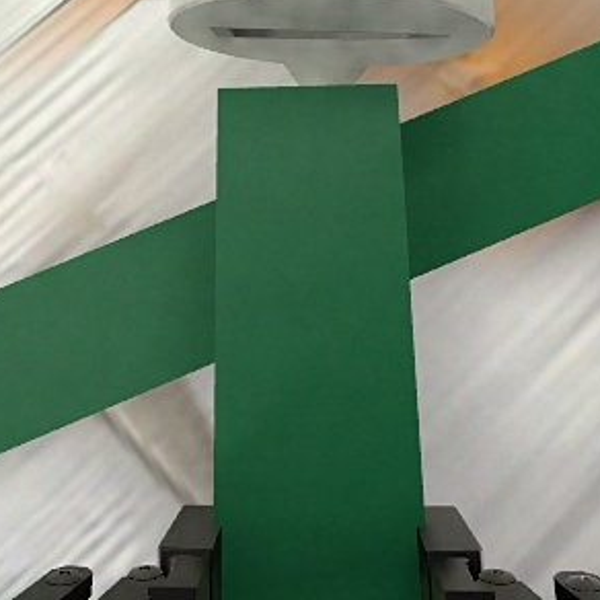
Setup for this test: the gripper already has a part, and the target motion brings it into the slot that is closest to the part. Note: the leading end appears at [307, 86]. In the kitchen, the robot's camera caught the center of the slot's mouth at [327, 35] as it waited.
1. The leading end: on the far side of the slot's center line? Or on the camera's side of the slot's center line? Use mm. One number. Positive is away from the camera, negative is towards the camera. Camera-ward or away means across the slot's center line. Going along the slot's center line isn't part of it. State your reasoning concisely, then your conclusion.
Leading end at [307, 86], slot at [327, 35]
Gap along the axis ≈ 7.5 mm
Pushed straight in, it lands at [308, 43]
Its miss has a component of 8.1 px away from the camera
Scale that way ≈ 1.32 px/mm
Offset = 8.1 / 1.32 = 6.1 mm
So: +6.1
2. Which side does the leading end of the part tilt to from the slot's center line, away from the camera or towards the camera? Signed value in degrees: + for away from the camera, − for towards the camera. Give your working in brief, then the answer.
Leading end at [307, 86]
50 mm back along its center line: [315, 414]
If it were straight, that would be at [297, 413]
The difference has a component of 0.5 px towards the camera
At about 1.27 px/mm, that's 0.5 / 1.27 = 0.4 mm
Its back end leans asin(0.4 / 50) = 0° that way
So: 0
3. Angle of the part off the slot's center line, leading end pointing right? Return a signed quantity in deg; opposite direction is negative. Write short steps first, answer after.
Leading end at [307, 86]
50 mm back along its center line: [315, 414]
If it were straight, that would be at [297, 413]
The difference has a component of 18.3 px right
At about 6.6 px/mm, that's 18.3 / 6.6 = 2.8 mm
Its back end leans asin(2.8 / 50) = 3° that way, so its leading end points left
So: -3
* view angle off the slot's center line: 77°
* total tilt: 3°
